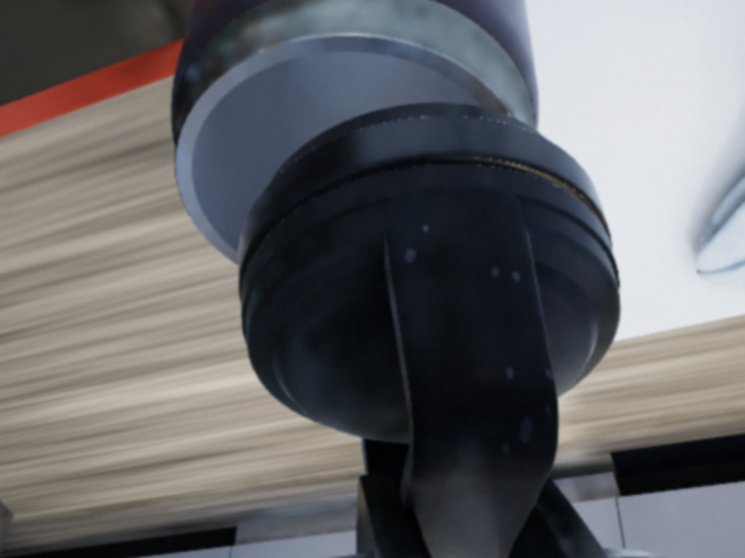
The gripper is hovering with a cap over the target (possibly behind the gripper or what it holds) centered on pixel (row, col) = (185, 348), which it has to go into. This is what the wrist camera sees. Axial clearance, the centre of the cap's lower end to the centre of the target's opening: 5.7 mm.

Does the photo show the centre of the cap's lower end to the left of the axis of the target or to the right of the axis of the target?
right
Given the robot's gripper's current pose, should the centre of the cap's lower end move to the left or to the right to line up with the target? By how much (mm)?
left, 14.7 mm
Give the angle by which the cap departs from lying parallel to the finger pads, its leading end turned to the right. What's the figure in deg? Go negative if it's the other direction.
0.5
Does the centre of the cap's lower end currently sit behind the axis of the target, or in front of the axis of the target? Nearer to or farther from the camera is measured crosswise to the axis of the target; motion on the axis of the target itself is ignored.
behind
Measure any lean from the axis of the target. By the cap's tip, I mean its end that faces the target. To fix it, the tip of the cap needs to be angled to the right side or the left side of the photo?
It needs to be angled to the right side.
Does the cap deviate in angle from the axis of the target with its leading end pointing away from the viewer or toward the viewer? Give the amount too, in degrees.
toward, 2.6°
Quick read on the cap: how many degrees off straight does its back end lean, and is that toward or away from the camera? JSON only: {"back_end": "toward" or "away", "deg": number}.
{"back_end": "away", "deg": 2.6}
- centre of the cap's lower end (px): [414, 225]
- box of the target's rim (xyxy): [191, 51, 509, 289]
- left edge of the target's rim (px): [191, 183]
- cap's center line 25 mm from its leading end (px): [427, 315]
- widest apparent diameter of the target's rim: 318 px
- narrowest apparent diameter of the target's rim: 238 px
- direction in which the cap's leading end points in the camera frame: [-0.03, -0.79, 0.62]
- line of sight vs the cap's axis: 48.2°
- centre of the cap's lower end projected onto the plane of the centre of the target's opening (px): [413, 207]
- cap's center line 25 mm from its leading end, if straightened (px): [414, 312]
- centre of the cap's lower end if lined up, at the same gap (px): [347, 203]
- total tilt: 6.6°
